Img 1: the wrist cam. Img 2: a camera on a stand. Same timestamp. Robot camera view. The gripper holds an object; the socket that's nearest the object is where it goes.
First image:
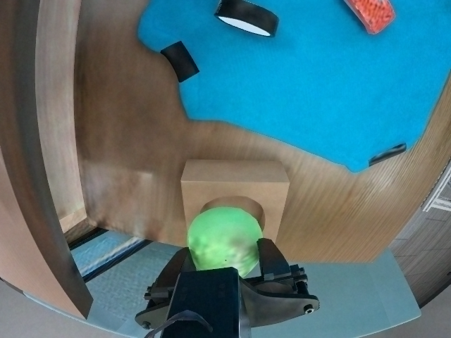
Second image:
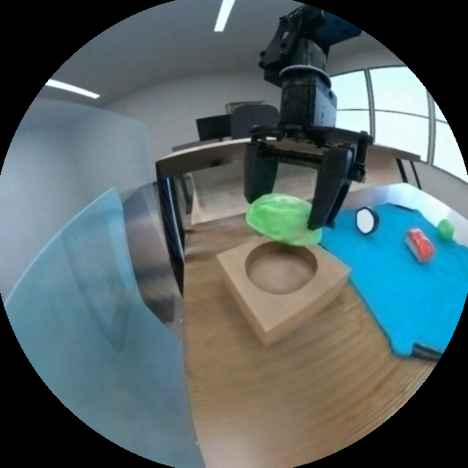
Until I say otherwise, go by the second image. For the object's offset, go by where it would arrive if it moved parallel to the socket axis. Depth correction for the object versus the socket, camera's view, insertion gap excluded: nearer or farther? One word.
nearer

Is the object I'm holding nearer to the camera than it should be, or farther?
It's farther than it should be.

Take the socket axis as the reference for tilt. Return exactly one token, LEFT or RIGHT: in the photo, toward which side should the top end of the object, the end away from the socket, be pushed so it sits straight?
LEFT

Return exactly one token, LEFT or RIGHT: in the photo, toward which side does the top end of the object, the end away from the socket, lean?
RIGHT

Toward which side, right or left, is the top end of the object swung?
right

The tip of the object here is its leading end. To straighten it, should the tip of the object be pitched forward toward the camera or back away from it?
The tip should be pitched back away from the camera.
